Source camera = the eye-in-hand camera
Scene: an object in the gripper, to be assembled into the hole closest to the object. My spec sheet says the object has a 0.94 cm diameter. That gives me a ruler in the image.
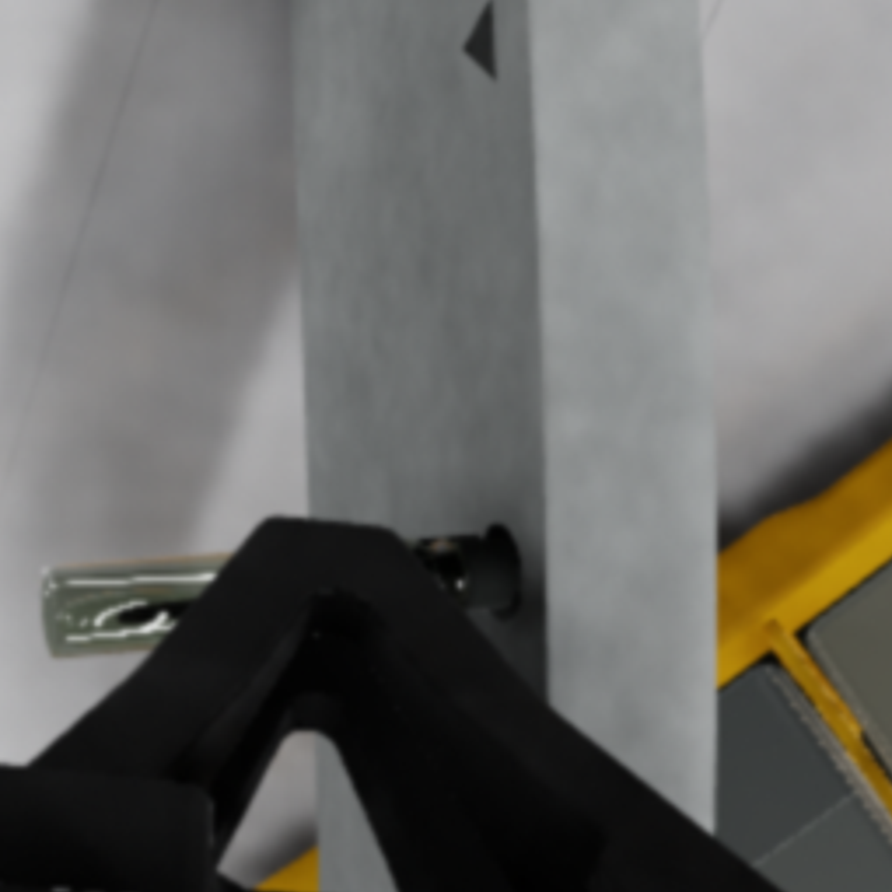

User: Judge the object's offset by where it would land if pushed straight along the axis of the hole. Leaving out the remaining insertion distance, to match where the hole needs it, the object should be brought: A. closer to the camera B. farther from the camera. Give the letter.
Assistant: B
